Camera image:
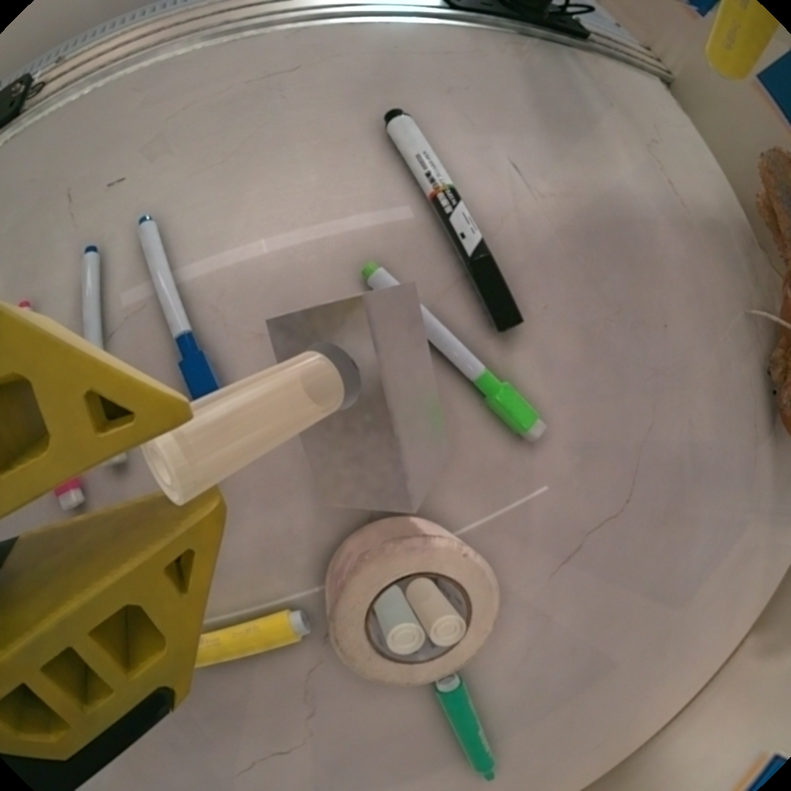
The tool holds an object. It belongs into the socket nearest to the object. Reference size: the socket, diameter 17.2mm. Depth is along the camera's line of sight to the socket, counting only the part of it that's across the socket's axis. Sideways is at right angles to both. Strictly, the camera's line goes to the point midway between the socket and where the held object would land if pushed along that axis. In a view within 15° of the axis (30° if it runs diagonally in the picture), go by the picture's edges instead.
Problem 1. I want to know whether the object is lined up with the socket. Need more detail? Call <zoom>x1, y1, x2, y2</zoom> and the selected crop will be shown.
<zoom>160, 300, 470, 610</zoom>
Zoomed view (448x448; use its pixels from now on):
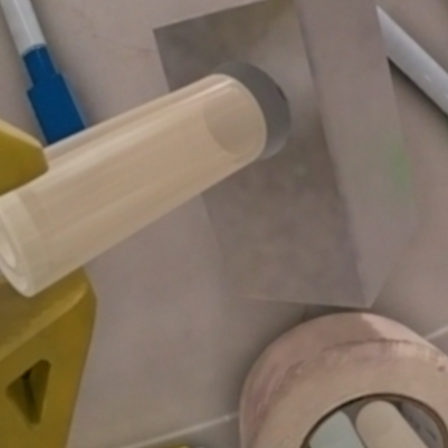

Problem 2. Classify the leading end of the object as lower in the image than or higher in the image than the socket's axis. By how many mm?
higher, 0.1 mm

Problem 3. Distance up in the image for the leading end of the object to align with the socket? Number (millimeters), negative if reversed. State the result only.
-0.1

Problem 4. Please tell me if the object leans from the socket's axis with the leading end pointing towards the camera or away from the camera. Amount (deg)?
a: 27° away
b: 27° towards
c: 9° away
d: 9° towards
d

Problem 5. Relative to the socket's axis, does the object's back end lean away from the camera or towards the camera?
away

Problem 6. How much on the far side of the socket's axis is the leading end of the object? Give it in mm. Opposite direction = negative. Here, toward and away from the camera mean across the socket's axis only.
0.1
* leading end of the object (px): x=229, y=119
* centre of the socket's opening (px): x=244, y=112
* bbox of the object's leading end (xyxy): [197, 73, 267, 163]
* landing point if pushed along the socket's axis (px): x=243, y=111
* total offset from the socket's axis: 0.2 mm
